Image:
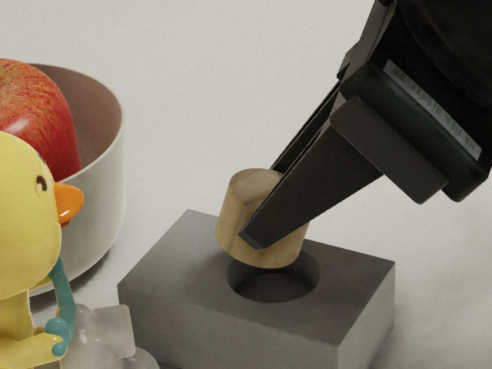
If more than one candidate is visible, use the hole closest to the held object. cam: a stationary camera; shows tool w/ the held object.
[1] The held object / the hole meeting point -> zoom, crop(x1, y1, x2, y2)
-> crop(180, 150, 390, 360)
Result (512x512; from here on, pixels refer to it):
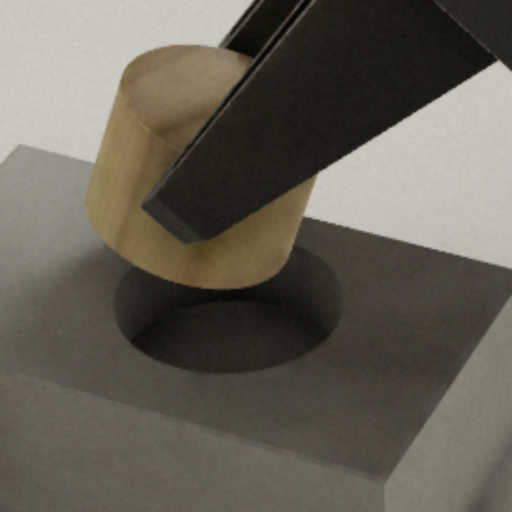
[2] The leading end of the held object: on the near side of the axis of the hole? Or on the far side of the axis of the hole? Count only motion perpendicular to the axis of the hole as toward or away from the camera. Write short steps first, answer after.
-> Bottom at [187, 223], hole at [228, 301]
Gap along the axis ≈ 11.9 mm
Pushed straight in, it lands at [190, 288]
Its miss has a component of 14.4 px to the far side
Scale that way ≈ 4.05 px/mm
Offset = 14.4 / 4.05 = 3.6 mm
Final answer: Far side
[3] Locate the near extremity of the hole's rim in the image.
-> [232, 373]
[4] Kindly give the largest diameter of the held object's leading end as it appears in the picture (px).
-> 212 px
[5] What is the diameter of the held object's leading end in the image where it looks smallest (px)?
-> 118 px
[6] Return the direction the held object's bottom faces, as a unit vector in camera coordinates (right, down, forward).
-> [-0.26, 0.81, 0.52]
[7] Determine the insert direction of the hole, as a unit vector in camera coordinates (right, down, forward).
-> [0.04, 0.84, 0.55]
